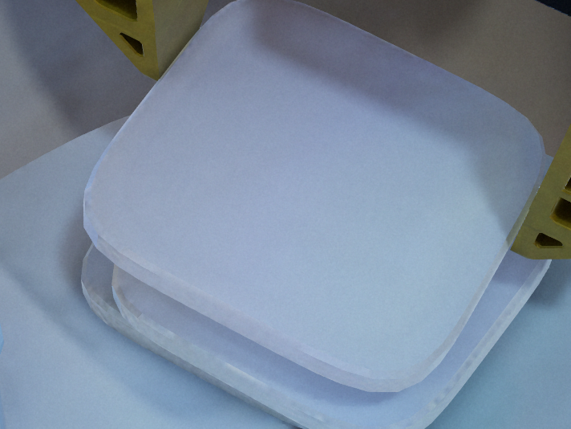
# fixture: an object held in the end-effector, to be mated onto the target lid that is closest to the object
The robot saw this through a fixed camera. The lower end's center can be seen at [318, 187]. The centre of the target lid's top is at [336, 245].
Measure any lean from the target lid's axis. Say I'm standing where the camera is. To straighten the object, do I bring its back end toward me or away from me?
Away

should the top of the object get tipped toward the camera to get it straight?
no

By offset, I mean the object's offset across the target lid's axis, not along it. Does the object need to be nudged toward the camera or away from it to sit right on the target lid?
Away from it

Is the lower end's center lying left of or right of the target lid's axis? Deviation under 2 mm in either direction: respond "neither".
Left

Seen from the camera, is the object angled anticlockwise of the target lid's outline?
Yes

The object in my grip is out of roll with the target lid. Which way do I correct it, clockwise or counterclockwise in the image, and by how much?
Clockwise, by 7°.

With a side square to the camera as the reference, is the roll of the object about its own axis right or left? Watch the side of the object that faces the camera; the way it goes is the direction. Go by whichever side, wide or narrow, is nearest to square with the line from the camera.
Left

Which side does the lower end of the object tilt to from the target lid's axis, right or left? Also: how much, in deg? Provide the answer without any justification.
9° left

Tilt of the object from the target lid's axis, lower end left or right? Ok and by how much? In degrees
9° left
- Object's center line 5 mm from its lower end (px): [322, 173]
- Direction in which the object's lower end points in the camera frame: [-0.13, 0.59, 0.80]
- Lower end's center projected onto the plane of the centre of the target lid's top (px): [318, 265]
